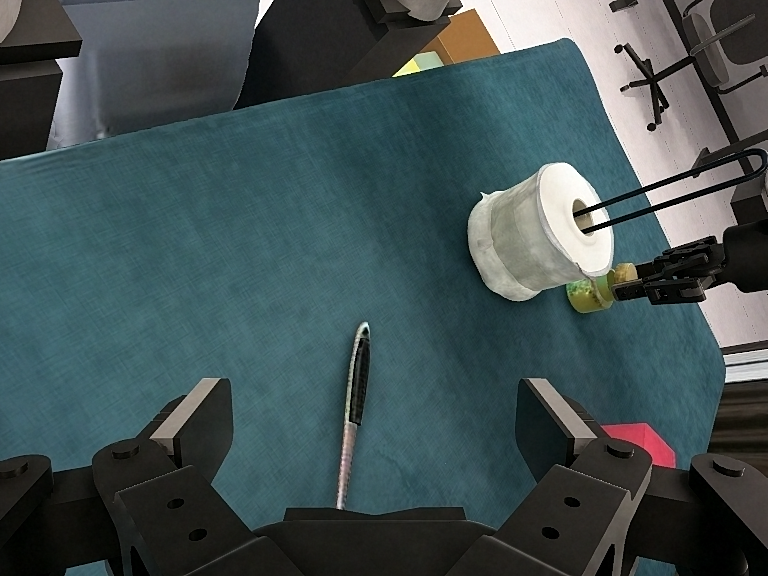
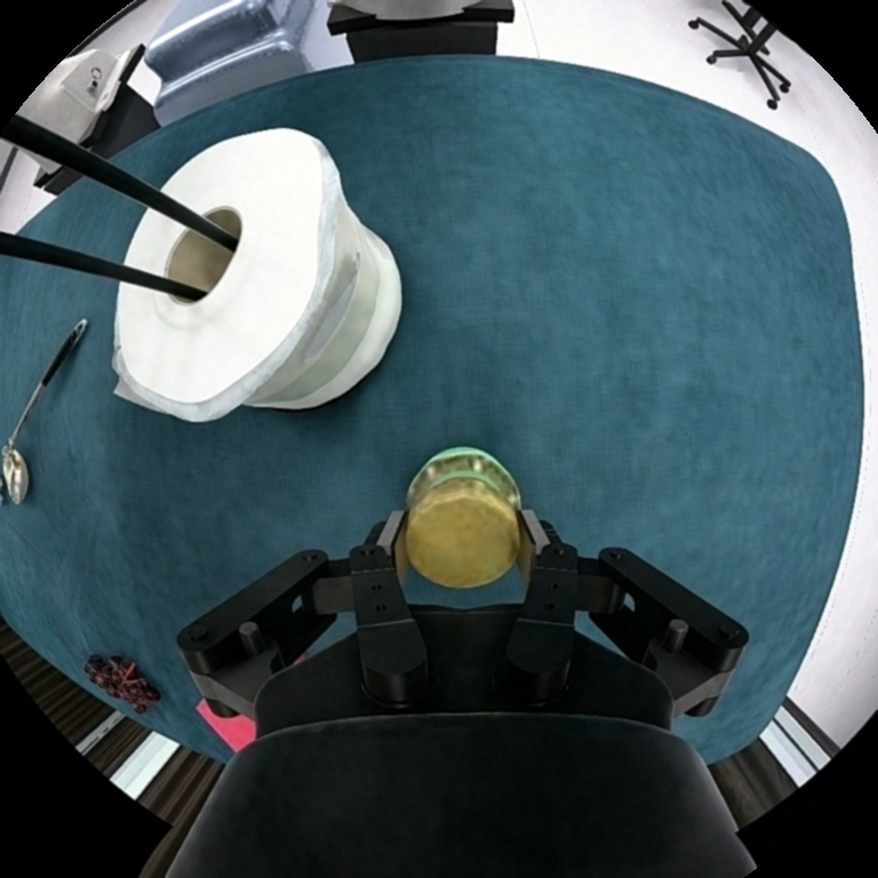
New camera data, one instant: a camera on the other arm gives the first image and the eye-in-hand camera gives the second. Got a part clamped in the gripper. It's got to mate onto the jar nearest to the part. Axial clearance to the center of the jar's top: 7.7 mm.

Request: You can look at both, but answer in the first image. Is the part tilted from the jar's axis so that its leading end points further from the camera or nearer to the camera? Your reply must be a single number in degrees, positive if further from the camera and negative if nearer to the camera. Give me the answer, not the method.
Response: -5

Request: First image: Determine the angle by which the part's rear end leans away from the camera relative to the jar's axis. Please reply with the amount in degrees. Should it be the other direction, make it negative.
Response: +5

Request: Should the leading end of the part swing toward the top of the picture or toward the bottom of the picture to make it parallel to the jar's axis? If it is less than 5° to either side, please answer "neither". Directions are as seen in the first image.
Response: down

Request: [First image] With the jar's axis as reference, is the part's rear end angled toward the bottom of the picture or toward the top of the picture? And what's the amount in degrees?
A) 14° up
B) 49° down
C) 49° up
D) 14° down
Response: D
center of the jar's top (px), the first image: [614, 283]
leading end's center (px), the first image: [620, 282]
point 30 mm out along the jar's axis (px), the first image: [637, 277]
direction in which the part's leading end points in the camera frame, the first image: [-0.73, 0.03, 0.68]
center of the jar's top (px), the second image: [463, 521]
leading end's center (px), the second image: [462, 526]
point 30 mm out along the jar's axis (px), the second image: [464, 546]
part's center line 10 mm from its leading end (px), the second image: [462, 540]
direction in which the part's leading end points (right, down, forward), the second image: [0.05, -0.36, 0.93]
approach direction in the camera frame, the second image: [0.06, -0.10, 0.99]
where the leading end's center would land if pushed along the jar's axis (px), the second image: [462, 521]
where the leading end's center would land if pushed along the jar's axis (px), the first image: [614, 283]

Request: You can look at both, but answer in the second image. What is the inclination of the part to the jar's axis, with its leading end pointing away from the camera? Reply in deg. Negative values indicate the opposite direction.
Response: -15
